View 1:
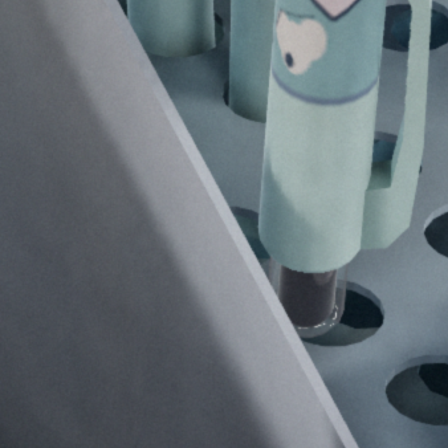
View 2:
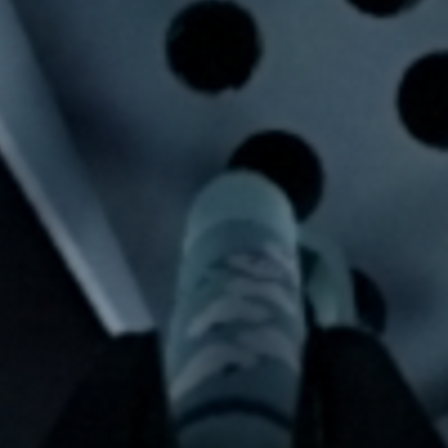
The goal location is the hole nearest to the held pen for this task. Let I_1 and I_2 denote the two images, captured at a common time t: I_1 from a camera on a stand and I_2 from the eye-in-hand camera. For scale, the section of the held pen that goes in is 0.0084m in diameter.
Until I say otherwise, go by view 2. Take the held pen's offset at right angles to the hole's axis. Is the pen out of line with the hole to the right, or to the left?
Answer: left
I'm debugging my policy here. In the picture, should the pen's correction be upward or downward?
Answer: Upward
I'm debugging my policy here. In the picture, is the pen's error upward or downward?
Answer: Downward
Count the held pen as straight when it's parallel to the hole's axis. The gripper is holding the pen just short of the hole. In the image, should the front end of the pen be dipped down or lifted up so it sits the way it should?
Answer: down
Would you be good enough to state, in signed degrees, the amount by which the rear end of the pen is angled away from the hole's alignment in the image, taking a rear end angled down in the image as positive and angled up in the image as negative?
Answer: +6°
